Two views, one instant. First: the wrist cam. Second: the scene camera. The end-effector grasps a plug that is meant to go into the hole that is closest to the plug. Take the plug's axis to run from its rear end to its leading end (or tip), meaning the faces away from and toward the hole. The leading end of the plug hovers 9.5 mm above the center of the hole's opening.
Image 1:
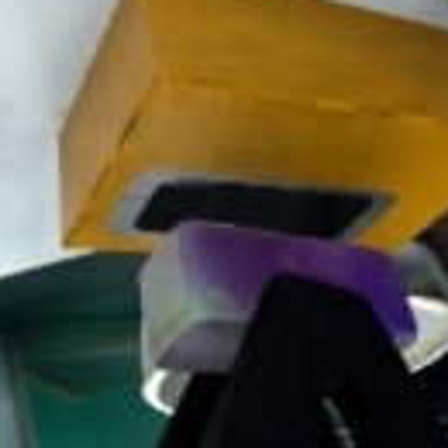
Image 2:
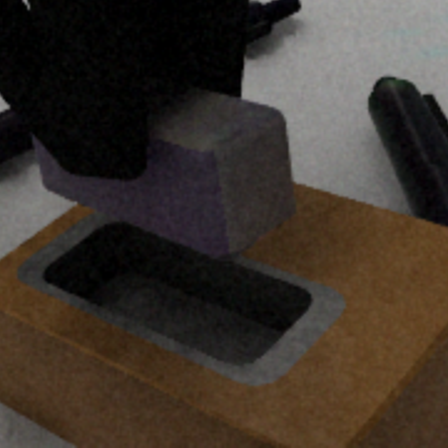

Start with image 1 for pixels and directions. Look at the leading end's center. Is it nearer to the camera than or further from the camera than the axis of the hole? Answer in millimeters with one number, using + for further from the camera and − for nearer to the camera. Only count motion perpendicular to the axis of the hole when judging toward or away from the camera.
-4.5
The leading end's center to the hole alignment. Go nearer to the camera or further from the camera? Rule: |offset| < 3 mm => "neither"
Further
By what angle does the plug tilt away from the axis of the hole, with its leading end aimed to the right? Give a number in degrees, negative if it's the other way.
-1
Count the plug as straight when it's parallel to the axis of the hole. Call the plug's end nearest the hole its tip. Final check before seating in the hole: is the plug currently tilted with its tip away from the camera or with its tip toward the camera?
It is tilted with its tip 6° away from the camera.
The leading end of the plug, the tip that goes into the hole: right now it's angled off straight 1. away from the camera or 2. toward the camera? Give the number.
1
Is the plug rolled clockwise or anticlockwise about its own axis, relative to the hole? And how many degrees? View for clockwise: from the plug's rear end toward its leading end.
Clockwise, 4°
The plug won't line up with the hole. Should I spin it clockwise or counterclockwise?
Spin it 4° counterclockwise.
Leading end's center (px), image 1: (269, 254)
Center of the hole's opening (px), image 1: (258, 213)
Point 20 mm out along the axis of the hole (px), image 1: (284, 332)
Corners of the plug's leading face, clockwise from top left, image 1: (177, 210), (391, 243), (341, 289), (136, 267)
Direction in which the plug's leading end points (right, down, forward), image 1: [-0.20, -0.73, 0.66]
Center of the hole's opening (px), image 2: (170, 285)
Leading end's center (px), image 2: (164, 208)
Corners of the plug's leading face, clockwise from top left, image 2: (42, 196), (117, 158), (302, 221), (226, 272)
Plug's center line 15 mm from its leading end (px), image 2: (147, 106)
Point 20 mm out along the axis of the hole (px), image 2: (141, 160)
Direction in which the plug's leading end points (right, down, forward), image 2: [0.13, 0.92, 0.36]
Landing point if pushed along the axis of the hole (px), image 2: (177, 264)
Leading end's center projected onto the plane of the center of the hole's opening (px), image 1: (257, 200)
